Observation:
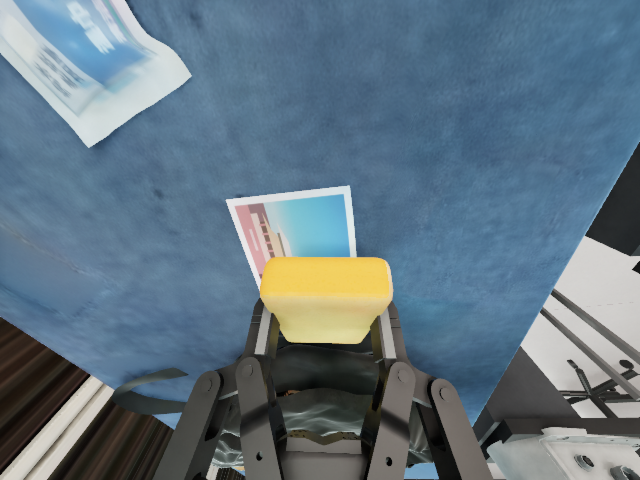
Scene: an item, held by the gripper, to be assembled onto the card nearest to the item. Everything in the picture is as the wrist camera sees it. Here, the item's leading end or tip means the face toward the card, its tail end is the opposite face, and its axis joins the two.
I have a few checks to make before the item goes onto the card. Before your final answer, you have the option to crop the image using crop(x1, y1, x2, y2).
crop(130, 0, 510, 380)
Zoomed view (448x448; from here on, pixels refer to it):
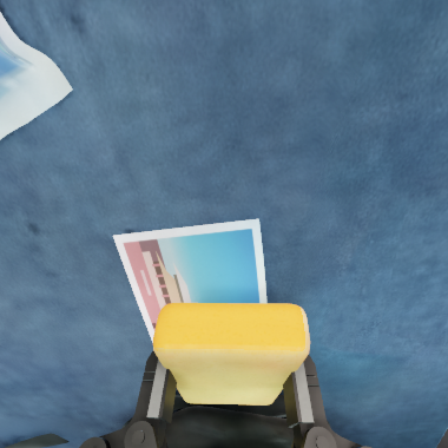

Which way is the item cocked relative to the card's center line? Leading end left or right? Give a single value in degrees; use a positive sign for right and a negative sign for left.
-2

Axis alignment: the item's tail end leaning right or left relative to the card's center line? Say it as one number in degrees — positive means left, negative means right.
-2

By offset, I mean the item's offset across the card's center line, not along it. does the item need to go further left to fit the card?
yes

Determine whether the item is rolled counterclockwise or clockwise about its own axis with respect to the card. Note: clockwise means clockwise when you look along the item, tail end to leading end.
clockwise

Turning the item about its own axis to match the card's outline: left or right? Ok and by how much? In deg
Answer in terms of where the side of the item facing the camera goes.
left, 7 degrees

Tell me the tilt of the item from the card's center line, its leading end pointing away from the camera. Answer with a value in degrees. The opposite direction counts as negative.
-21

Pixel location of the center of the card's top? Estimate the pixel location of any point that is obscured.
(204, 316)

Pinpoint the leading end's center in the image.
(229, 343)

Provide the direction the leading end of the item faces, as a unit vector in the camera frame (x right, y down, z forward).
[0.02, -0.79, 0.61]

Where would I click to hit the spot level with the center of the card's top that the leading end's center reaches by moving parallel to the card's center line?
(230, 317)
